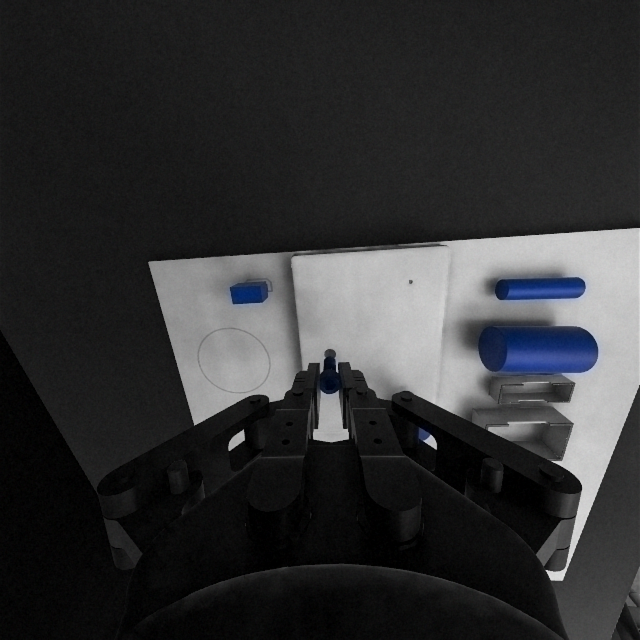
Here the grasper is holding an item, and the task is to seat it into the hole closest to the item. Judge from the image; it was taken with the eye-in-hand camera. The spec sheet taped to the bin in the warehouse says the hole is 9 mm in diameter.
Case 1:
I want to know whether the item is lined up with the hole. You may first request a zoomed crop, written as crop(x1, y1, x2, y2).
crop(270, 310, 370, 410)
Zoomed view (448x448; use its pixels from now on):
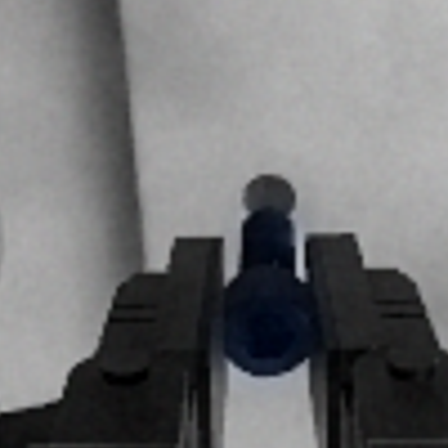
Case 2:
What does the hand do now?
Shift the item 4.3 mm further from the camera. Then push it straight in.
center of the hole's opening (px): [268, 198]
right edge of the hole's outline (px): [295, 199]
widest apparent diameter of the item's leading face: 54 px
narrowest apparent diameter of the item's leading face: 46 px
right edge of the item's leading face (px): [295, 230]
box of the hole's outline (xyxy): [242, 175, 294, 222]
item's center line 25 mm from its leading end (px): [266, 325]
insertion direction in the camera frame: [0.05, -0.33, 0.94]
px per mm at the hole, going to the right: 5.8
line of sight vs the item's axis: 30°
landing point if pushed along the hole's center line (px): [269, 176]
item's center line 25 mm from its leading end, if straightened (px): [265, 319]
